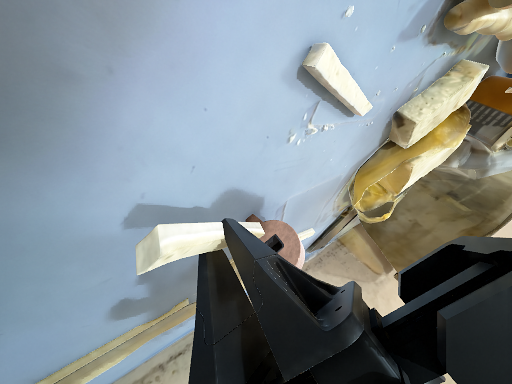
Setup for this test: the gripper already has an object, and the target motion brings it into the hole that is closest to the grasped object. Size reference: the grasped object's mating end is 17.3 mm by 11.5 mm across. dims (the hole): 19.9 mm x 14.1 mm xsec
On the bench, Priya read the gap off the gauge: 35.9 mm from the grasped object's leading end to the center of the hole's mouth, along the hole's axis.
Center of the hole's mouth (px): (271, 247)
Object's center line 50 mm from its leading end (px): (221, 237)
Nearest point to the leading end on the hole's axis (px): (261, 238)
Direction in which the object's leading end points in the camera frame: [0.42, 0.13, 0.90]
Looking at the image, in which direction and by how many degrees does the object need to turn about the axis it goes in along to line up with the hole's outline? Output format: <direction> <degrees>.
counterclockwise 11
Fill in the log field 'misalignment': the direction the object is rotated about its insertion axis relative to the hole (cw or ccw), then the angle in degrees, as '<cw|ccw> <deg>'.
cw 11
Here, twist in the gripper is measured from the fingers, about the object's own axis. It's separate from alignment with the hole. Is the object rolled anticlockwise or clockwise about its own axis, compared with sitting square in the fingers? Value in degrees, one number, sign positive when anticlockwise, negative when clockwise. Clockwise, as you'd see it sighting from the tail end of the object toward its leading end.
-7
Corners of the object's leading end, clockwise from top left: (245, 231), (259, 221), (266, 233), (251, 243)
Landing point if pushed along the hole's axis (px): (266, 241)
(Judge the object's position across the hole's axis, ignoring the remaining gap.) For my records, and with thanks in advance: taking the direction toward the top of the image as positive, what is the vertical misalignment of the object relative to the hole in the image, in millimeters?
+5.8 mm
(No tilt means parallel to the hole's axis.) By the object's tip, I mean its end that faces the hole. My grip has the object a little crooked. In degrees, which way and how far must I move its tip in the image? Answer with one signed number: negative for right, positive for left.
8°
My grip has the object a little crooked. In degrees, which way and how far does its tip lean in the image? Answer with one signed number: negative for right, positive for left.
-8°
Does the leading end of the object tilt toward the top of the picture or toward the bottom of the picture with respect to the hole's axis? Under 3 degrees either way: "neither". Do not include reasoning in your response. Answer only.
Up
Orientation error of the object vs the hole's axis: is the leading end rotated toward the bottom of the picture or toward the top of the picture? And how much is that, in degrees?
Up, 17 degrees
